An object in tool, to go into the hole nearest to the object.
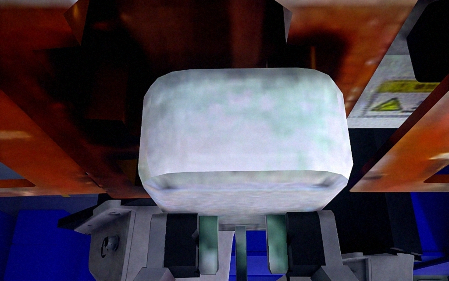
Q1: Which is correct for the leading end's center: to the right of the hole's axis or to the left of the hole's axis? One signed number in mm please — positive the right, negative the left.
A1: 17.4

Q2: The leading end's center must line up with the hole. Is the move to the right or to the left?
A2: left

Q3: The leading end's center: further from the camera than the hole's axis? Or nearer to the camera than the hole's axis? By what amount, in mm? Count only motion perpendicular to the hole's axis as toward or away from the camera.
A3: 3.8 mm further

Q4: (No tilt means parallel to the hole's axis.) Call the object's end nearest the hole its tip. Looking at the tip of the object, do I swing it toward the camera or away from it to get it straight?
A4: Away

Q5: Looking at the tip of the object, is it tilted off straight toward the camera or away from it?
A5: Toward
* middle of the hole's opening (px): (191, 89)
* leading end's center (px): (239, 125)
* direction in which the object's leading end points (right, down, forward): [-0.01, -0.92, 0.39]
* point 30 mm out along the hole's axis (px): (187, 169)
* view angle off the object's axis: 65°
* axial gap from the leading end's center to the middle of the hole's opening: 12.2 mm
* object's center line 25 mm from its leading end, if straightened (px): (241, 194)
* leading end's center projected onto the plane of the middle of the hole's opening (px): (239, 95)
